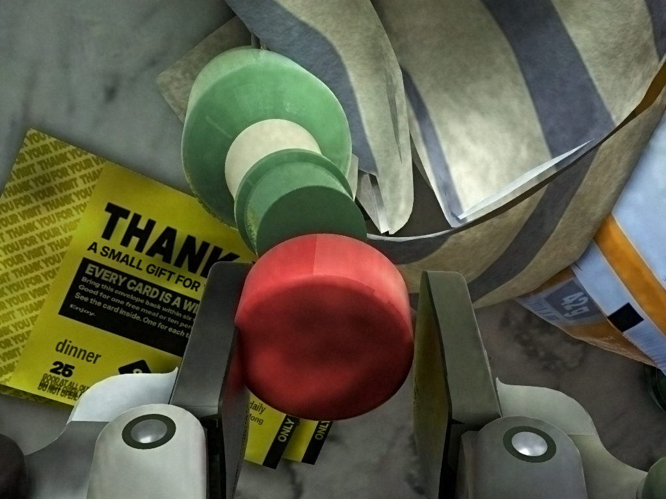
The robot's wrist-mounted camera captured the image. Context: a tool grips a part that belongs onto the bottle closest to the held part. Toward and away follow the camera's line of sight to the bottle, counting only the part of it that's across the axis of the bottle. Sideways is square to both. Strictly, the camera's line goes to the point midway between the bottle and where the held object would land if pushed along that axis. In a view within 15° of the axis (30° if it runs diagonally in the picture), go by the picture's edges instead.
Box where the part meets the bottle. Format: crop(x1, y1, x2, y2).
crop(180, 110, 480, 410)
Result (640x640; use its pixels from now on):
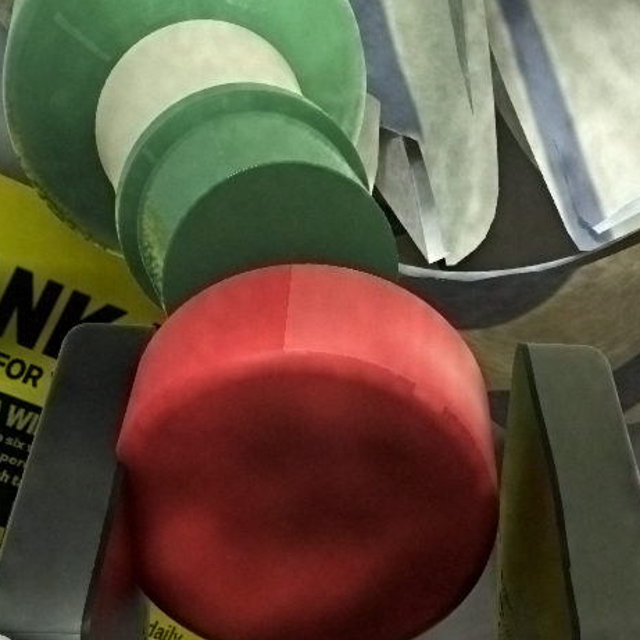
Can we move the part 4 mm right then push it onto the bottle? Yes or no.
No. Tilt the part's tail end 16 degrees right, pivoting on its leading end. Then make that move, and push it straight on.
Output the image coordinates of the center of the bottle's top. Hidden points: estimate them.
(282, 278)
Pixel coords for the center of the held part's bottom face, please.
(309, 419)
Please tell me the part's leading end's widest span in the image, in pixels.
359
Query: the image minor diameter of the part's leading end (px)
296
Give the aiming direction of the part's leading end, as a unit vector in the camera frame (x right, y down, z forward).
[0.03, -0.46, 0.89]
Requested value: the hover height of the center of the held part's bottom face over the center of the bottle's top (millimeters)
24
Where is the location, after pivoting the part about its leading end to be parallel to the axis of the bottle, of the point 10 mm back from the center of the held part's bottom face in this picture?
(340, 478)
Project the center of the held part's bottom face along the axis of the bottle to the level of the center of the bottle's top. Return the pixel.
(251, 308)
